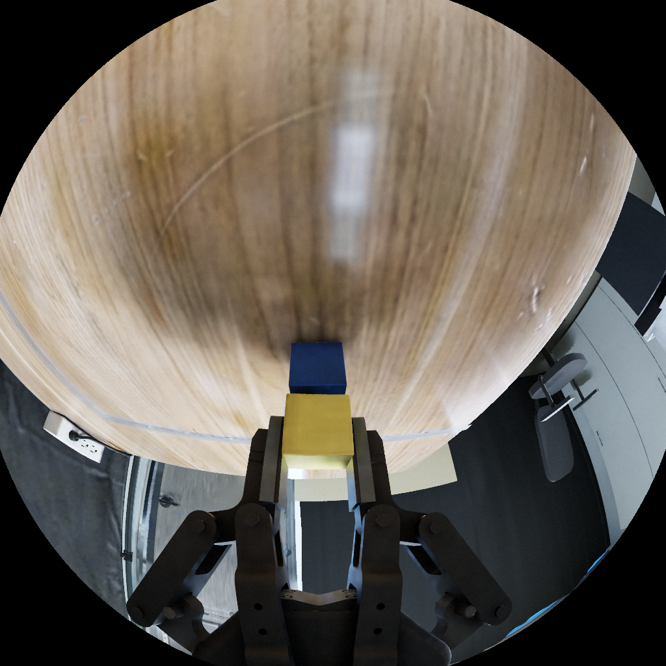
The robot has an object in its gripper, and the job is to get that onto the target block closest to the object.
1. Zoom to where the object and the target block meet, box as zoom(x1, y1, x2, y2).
zoom(230, 340, 370, 480)
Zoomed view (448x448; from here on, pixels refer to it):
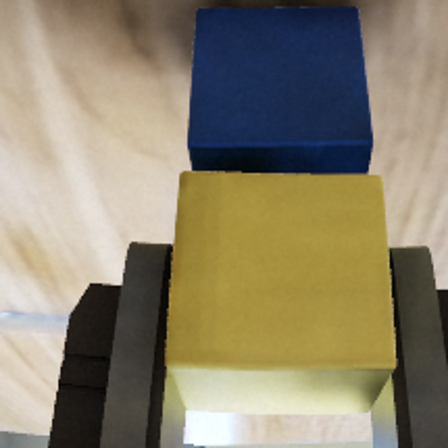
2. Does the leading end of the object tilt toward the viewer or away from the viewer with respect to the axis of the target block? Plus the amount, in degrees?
toward, 1°
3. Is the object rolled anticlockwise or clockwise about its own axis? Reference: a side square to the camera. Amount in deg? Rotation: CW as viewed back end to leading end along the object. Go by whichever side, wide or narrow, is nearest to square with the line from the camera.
clockwise, 1°
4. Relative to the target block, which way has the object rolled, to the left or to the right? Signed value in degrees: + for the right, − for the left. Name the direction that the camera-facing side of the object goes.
1
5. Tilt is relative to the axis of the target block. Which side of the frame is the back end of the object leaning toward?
Left
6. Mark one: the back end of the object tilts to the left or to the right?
left
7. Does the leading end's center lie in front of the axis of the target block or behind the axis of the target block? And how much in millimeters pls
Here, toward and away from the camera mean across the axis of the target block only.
in front, 3 mm
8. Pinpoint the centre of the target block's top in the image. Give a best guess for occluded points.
[281, 190]
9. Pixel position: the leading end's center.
[279, 216]
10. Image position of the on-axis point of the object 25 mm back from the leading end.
[279, 389]
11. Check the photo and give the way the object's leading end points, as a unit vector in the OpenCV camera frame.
[-0.03, -0.72, 0.69]
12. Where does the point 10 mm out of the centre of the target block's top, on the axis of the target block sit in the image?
[282, 252]
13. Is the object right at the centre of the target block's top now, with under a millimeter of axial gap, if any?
no
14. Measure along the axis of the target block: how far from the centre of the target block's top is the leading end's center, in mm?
6 mm
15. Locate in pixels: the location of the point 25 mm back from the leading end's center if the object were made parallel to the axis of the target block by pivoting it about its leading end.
[285, 389]
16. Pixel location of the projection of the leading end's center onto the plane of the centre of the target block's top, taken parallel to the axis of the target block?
[278, 182]
